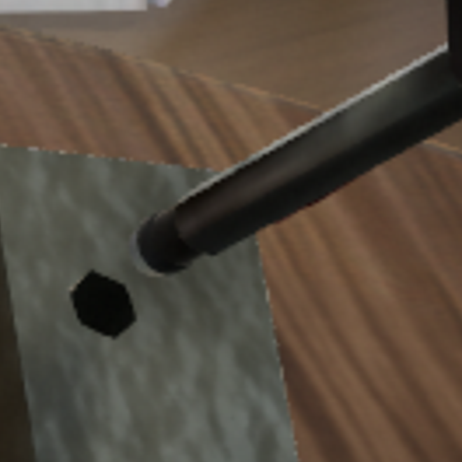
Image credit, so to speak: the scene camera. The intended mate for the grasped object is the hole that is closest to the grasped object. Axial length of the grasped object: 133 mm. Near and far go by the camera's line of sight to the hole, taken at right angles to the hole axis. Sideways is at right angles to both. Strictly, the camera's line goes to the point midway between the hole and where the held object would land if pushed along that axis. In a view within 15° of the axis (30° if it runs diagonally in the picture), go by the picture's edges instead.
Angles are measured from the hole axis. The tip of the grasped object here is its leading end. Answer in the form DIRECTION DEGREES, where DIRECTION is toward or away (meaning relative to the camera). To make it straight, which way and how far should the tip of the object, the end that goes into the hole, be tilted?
toward 4
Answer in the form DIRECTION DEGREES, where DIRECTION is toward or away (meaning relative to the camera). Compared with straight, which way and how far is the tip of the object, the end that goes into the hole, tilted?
away 4
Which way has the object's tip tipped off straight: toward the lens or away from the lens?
Away from the lens, by 4°.
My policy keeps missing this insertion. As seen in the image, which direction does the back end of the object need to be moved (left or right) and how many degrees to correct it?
Left, 10 degrees
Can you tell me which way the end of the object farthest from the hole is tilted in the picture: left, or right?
Right
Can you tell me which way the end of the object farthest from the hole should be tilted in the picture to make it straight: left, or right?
Left
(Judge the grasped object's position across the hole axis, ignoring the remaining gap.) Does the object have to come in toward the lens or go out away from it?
in
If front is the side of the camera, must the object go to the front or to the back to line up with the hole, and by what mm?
To the front, 2 mm.
